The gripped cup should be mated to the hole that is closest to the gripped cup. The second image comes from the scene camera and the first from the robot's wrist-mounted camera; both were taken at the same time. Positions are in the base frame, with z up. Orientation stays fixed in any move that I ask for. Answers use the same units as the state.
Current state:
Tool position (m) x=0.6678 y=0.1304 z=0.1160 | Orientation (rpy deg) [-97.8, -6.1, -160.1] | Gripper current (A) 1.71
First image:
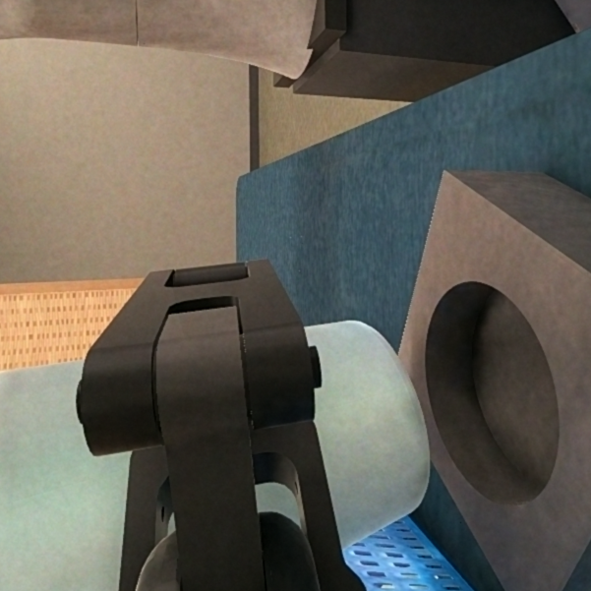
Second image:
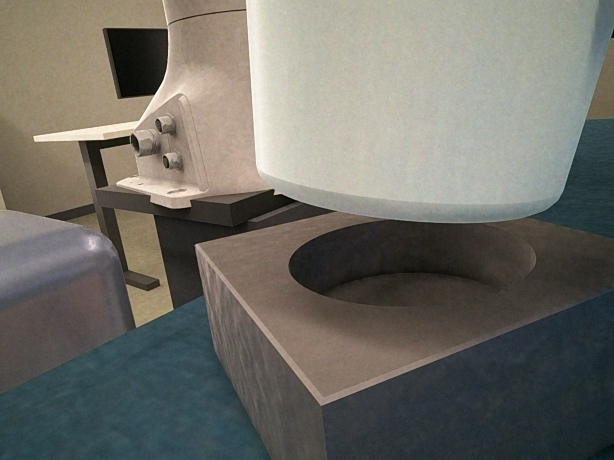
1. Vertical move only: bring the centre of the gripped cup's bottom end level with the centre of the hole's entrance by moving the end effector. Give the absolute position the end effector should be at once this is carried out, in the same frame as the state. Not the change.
x=0.6678 y=0.1304 z=0.0911
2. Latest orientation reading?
[-97.8, -6.1, -160.1]
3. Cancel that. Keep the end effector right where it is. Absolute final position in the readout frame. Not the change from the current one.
x=0.6678 y=0.1304 z=0.1160
